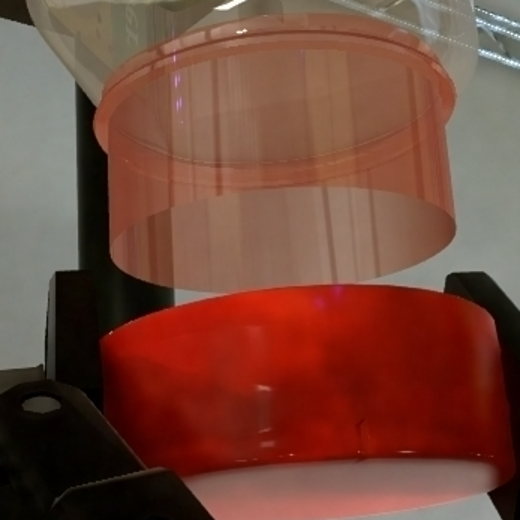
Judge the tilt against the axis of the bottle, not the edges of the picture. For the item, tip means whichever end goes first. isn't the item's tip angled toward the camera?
no

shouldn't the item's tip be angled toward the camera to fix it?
yes

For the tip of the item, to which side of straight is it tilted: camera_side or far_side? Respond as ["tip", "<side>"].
["tip", "far_side"]

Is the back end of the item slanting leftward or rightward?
It slants rightward.
